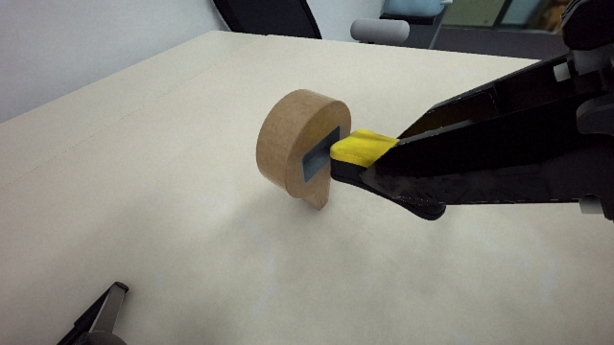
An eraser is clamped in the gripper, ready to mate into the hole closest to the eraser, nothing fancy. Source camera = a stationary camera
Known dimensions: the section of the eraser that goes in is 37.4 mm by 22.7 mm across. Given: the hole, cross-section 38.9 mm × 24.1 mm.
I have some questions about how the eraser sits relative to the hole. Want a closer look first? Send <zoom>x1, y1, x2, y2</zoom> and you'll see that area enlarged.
<zoom>290, 80, 400, 190</zoom>
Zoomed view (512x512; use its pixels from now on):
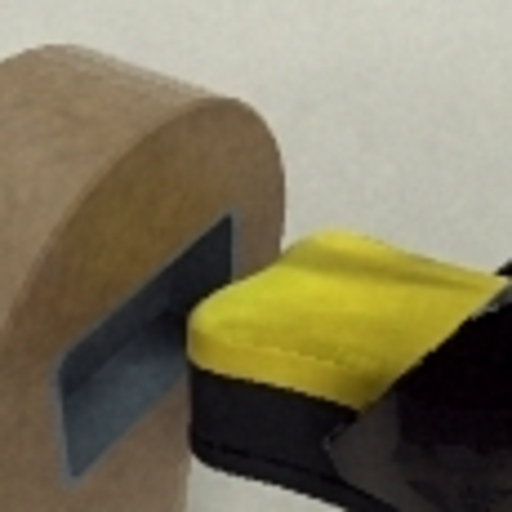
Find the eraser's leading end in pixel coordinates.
(244, 335)
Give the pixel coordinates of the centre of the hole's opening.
(153, 345)
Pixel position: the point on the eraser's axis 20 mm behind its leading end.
(367, 374)
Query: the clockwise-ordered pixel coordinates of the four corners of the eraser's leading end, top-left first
(174, 309), (306, 227), (301, 355), (180, 447)
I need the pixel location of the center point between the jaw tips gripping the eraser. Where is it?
(411, 372)
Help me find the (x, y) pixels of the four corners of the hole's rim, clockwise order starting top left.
(54, 365), (235, 207), (228, 331), (71, 484)
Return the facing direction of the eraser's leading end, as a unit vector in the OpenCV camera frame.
[-0.72, -0.33, 0.61]
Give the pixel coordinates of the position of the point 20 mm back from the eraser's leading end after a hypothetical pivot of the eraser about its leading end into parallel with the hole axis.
(366, 394)
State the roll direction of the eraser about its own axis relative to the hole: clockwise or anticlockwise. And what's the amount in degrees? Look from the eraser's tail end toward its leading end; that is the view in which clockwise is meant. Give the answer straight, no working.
Clockwise, 10.5 deg
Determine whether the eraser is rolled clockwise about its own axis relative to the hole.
Yes
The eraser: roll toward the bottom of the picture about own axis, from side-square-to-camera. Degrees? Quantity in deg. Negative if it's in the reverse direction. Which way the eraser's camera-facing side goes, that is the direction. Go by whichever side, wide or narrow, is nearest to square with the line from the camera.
+34.1
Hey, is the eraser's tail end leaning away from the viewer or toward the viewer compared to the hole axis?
Toward
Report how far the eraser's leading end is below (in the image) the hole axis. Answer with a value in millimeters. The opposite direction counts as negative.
-7.3
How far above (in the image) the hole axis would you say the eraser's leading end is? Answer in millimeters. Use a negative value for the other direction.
+7.3
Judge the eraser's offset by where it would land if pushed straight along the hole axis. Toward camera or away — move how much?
10.9 mm toward the camera.
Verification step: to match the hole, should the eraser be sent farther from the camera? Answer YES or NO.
NO
